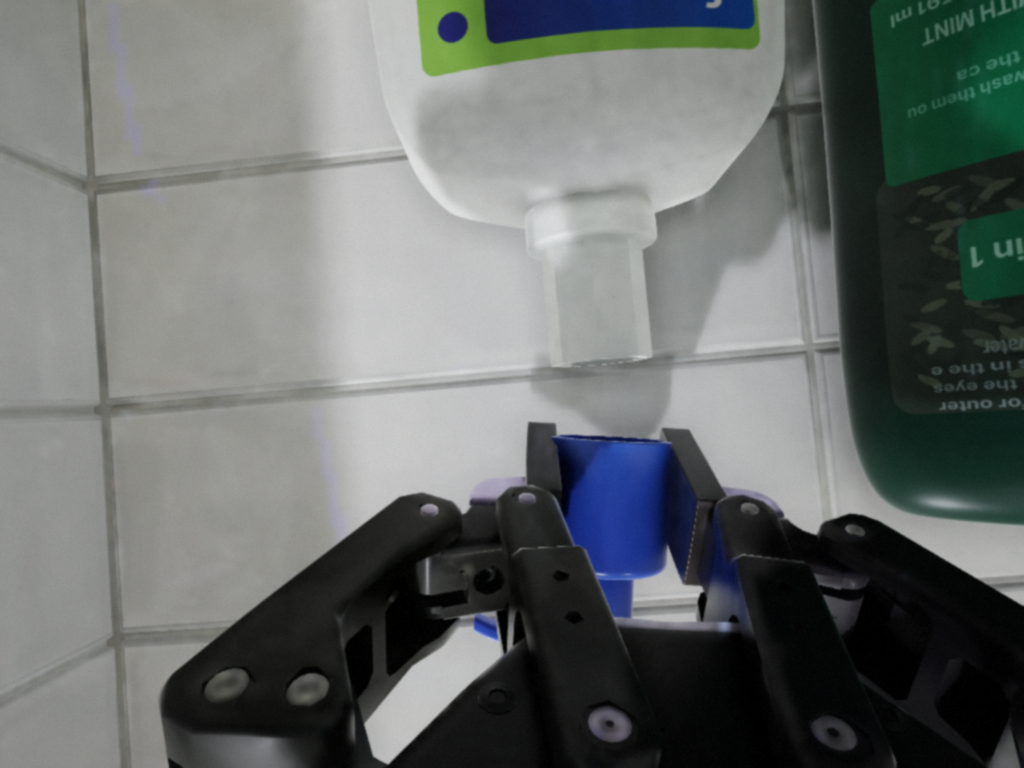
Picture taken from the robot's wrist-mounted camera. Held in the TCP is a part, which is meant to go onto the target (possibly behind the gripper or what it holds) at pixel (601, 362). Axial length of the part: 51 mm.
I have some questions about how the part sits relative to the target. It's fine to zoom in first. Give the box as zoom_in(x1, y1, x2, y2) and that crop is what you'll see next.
zoom_in(410, 320, 810, 720)
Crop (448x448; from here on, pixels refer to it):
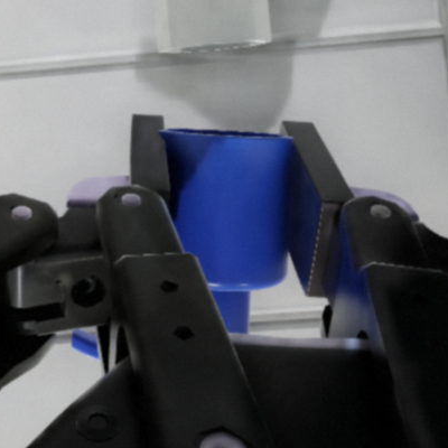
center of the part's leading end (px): (224, 132)
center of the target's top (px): (214, 47)
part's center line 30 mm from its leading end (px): (218, 269)
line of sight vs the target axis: 86.3°
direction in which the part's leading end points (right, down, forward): [0.05, -1.00, 0.03]
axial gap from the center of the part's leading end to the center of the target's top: 19 mm
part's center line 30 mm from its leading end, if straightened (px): (236, 270)
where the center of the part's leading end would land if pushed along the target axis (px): (216, 46)
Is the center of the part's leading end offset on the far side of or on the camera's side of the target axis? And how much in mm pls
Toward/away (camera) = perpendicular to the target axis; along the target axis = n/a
Hard to tell from this view: somewhere between 13 mm to the camera's side and 4 mm to the far side. I'd look again from closer, or from another side.
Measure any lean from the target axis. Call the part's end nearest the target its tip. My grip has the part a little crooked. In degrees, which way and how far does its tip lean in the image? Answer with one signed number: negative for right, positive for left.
-7.5°
